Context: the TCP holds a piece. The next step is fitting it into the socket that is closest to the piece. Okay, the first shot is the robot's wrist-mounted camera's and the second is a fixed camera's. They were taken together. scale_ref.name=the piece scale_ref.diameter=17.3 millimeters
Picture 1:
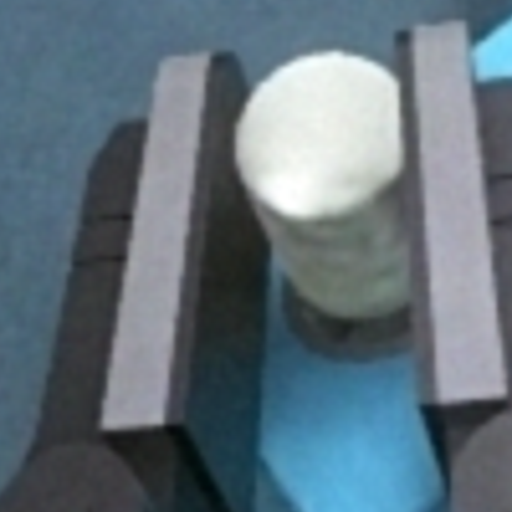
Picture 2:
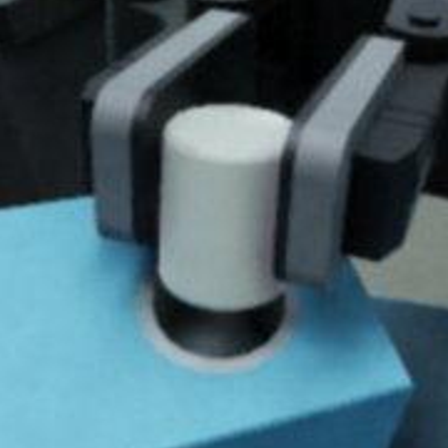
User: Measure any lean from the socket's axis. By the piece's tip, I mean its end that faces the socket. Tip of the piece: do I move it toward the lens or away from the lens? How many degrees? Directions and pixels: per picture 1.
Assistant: Toward the lens, 19°
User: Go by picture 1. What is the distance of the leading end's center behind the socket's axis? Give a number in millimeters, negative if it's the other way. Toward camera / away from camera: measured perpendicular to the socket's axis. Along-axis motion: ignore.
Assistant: -0.3
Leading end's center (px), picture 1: (363, 239)
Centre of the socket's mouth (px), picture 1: (380, 270)
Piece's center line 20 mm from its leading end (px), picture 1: (325, 136)
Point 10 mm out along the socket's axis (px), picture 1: (350, 201)
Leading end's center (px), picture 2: (225, 276)
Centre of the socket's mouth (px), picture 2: (220, 300)
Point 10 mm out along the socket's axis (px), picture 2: (225, 253)
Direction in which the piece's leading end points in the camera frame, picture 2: [-0.10, 0.92, 0.37]
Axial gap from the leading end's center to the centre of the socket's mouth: 5.1 mm
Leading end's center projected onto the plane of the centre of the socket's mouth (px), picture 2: (222, 299)
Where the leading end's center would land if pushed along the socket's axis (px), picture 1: (378, 274)
